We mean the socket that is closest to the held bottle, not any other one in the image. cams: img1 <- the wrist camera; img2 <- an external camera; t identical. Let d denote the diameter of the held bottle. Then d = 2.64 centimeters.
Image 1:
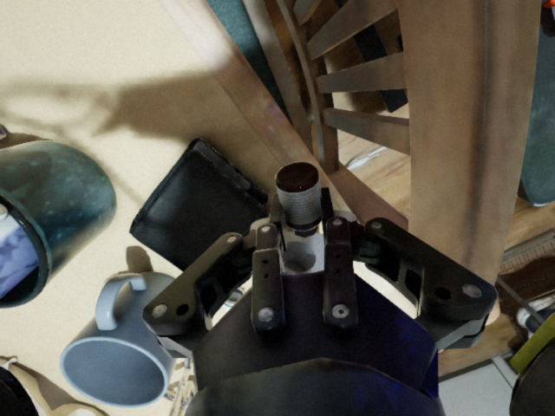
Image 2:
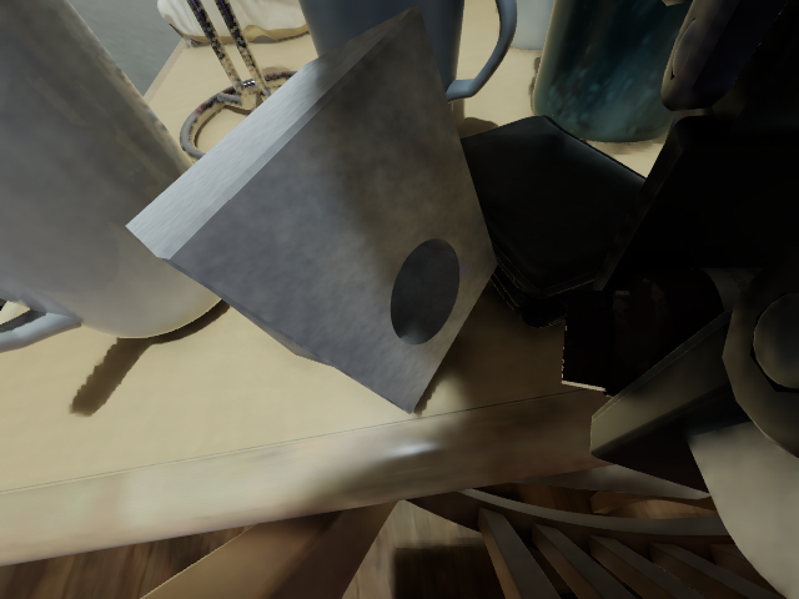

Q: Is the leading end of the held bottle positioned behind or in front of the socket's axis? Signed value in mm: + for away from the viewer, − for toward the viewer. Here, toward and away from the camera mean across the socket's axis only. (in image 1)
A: 0.4
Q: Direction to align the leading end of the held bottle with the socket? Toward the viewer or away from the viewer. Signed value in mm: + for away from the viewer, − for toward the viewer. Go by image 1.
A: -0.4
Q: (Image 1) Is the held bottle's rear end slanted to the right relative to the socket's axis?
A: No
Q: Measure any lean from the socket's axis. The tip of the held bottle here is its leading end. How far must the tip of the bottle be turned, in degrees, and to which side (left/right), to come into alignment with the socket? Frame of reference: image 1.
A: 17 degrees, left
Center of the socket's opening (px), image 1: [297, 255]
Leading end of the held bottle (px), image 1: [305, 228]
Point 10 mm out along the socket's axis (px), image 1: [299, 248]
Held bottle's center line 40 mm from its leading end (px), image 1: [297, 182]
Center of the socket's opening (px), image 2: [429, 293]
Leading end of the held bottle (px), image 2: [564, 337]
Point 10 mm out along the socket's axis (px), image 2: [461, 304]
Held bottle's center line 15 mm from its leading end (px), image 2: [668, 347]
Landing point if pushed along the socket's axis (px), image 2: [430, 294]
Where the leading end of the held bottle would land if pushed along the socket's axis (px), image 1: [297, 255]
